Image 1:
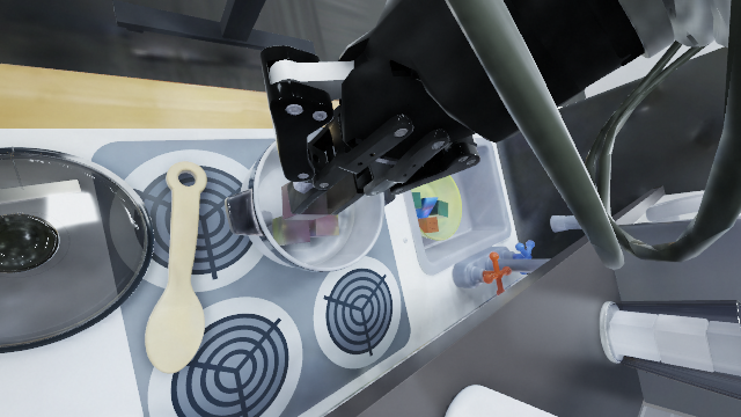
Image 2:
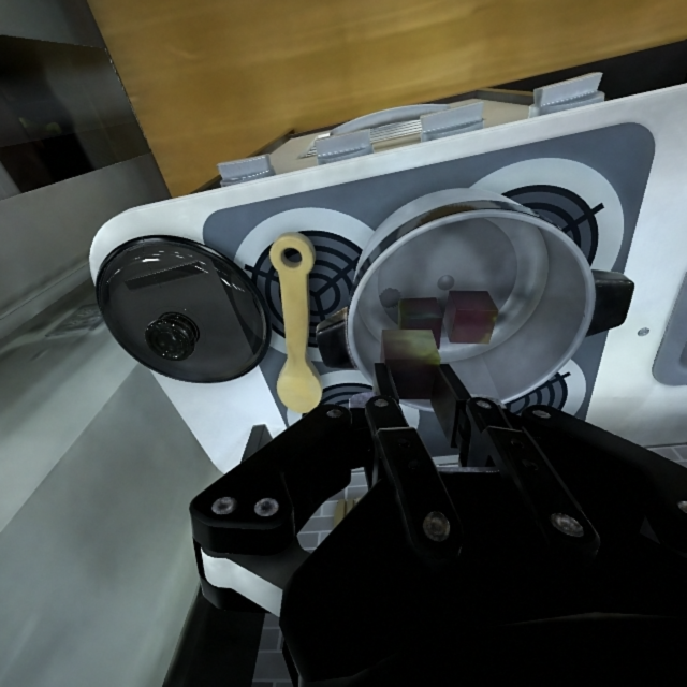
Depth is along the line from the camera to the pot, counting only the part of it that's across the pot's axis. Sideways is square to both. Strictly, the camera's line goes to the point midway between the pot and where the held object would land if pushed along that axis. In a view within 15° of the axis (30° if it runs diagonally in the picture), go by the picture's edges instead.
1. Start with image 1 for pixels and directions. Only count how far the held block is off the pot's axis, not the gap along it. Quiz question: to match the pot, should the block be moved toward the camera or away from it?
Away from it

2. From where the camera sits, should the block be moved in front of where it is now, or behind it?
behind
